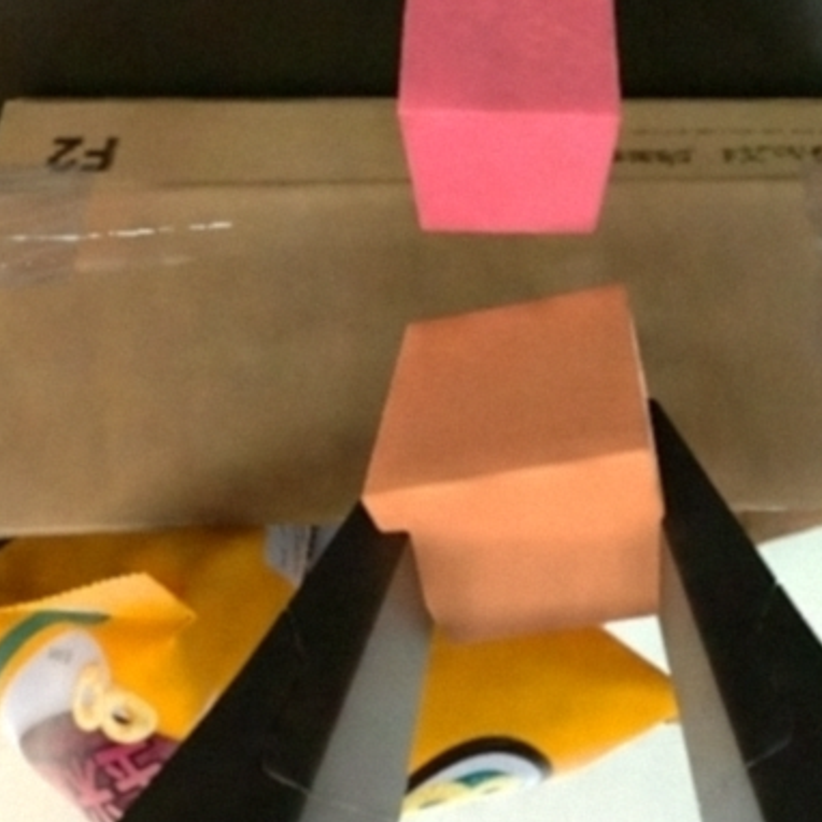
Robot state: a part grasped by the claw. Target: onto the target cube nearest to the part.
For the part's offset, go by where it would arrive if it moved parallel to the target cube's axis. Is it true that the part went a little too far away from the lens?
Yes
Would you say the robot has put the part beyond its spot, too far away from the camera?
Yes
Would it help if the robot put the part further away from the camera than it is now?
No
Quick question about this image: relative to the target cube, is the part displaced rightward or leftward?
It's displaced rightward.
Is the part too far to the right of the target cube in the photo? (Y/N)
Y
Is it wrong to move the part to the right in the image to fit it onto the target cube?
Yes
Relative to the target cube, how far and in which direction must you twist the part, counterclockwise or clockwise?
Twist it 16° clockwise.
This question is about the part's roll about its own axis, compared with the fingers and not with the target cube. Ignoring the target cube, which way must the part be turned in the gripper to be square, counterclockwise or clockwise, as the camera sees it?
It must be turned clockwise in the gripper.
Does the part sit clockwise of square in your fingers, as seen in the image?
No
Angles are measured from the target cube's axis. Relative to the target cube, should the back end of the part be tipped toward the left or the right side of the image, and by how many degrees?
Toward the right side, 2 degrees
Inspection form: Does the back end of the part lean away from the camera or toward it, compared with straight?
The back end leans 30° toward the camera.
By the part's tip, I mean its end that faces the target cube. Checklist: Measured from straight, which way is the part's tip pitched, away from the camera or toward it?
The tip is pitched 30° away from the camera.
